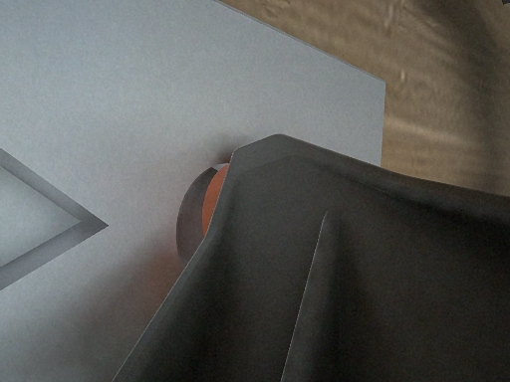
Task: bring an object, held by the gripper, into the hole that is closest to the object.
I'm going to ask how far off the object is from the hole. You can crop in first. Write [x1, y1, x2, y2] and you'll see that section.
[90, 102, 370, 382]
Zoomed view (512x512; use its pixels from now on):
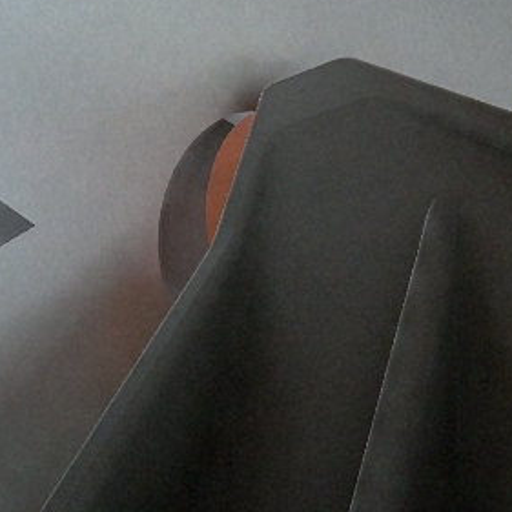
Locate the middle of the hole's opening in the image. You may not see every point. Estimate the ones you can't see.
(251, 230)
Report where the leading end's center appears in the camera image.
(276, 211)
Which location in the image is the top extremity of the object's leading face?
(282, 108)
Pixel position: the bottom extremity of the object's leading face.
(270, 316)
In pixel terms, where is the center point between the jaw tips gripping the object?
(363, 145)
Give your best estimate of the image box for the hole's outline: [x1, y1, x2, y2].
[158, 112, 328, 350]
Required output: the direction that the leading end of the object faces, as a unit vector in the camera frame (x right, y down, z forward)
[-0.80, 0.02, 0.60]
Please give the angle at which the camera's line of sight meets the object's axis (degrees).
51
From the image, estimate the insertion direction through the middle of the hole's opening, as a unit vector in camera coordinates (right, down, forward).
[-0.74, -0.03, 0.67]
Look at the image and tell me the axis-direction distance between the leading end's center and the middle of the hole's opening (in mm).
3
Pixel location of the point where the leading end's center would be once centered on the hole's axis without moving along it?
(266, 232)
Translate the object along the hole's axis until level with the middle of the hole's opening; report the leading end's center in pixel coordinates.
(261, 209)
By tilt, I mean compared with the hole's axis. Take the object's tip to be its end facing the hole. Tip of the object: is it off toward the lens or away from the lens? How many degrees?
Toward the lens, 5°
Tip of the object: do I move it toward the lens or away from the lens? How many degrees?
Away from the lens, 5°
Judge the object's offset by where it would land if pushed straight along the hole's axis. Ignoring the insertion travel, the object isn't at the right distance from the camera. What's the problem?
It's too far from the camera.
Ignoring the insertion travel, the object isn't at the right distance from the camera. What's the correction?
Bring it closer to the camera.
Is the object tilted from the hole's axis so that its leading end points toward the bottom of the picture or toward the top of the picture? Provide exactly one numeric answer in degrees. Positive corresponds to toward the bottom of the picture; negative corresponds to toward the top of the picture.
4
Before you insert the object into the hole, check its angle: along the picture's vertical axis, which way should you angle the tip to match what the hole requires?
Up
